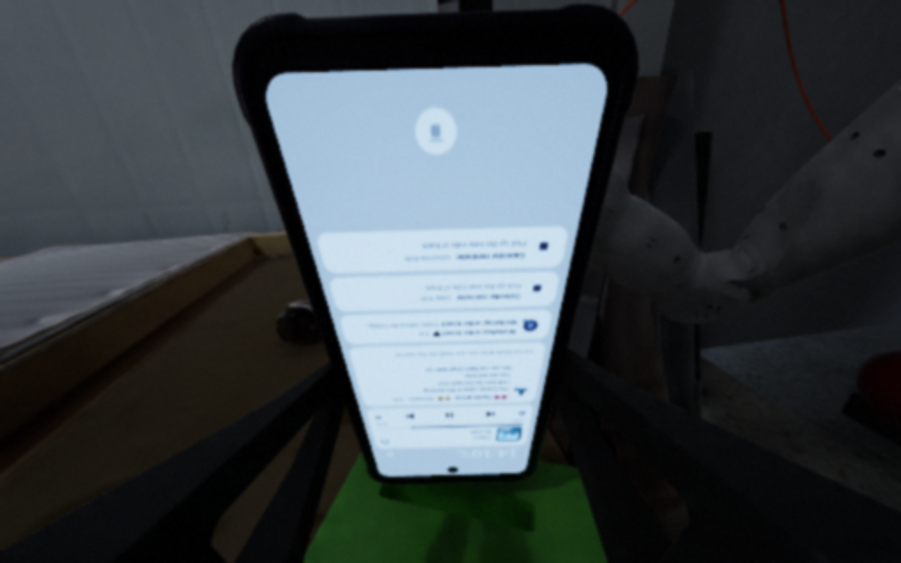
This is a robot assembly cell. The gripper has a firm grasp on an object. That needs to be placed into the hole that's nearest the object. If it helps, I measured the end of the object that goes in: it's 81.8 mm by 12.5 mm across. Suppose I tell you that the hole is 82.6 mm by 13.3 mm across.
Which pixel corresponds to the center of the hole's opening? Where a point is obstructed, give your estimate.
(454,499)
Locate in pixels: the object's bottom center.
(453,472)
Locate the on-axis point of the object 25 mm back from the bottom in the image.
(451,445)
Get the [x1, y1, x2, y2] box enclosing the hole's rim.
[377, 471, 536, 532]
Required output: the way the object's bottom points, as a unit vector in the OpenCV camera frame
[0.03, 0.86, 0.51]
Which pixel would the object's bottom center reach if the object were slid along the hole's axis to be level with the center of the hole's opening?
(454,495)
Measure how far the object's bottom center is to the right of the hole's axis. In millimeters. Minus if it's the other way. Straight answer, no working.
0.4
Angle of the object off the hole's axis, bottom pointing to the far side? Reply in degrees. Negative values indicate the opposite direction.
8
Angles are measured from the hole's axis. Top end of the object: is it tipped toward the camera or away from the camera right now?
toward
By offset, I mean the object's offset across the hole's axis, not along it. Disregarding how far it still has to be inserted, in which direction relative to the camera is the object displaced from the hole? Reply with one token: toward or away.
away
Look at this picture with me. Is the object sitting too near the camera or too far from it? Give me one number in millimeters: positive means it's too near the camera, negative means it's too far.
-1.7 mm
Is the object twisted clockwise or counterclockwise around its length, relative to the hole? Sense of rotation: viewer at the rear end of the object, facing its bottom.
counterclockwise
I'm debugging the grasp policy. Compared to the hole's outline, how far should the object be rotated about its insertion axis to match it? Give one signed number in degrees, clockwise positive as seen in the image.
13°
